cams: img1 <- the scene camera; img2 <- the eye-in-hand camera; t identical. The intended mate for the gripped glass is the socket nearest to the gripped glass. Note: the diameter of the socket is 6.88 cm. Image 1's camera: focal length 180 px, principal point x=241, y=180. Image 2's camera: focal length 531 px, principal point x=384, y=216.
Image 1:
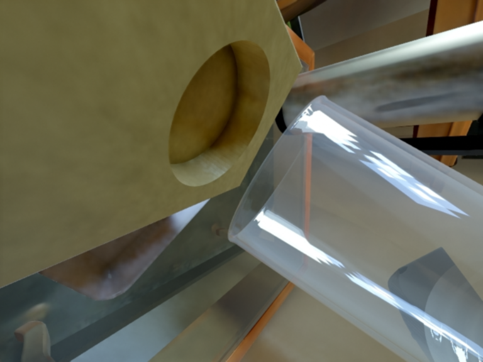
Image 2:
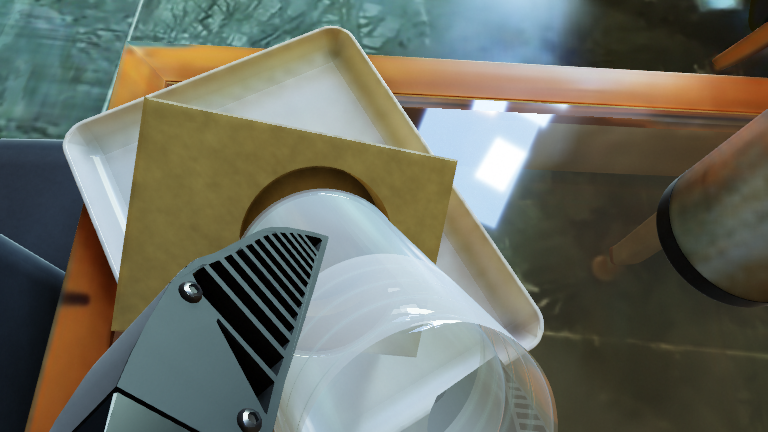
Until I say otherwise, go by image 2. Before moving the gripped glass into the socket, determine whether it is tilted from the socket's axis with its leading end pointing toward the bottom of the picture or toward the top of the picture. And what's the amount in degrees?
0°
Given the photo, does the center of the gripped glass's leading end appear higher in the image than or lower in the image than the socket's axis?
lower
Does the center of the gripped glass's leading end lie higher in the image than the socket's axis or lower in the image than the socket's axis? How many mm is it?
lower, 5.8 mm
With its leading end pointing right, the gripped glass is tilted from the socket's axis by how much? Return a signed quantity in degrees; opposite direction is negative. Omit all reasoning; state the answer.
-1
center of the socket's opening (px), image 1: x=228, y=127
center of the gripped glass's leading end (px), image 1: x=276, y=174
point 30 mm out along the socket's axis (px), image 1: x=281, y=159
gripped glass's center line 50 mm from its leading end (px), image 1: x=394, y=248
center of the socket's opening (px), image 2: x=318, y=242
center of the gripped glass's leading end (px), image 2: x=321, y=274
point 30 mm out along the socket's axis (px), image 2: x=328, y=258
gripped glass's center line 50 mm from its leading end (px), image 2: x=347, y=316
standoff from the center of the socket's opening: 31.8 mm
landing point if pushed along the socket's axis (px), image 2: x=311, y=255
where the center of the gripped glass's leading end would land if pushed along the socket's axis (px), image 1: x=221, y=139
